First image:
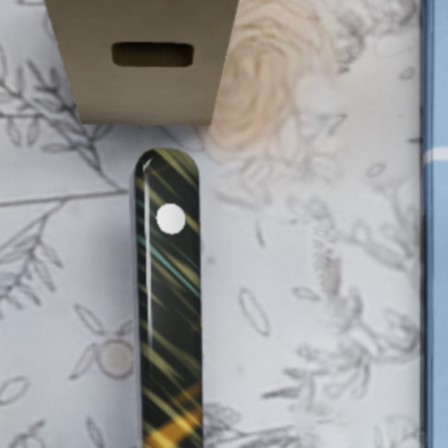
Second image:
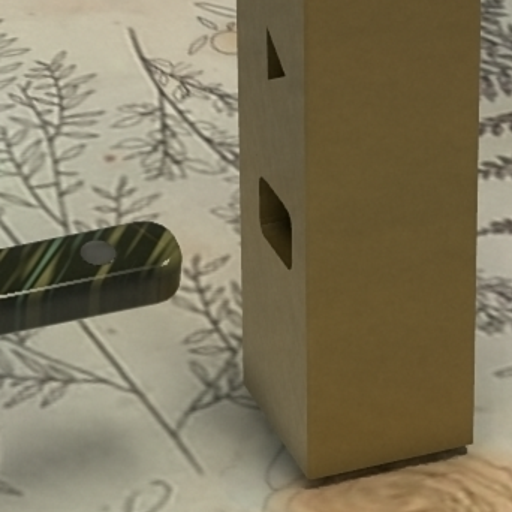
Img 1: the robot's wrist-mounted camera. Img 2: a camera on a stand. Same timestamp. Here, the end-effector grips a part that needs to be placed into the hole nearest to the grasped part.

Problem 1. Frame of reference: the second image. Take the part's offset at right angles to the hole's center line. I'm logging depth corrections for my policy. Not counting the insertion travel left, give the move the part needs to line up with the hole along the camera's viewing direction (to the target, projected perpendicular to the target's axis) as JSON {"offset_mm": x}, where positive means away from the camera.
{"offset_mm": 0.7}

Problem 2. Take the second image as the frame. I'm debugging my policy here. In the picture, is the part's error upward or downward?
Downward

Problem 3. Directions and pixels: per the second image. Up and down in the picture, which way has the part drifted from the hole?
Down

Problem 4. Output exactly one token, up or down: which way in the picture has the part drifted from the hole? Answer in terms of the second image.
down
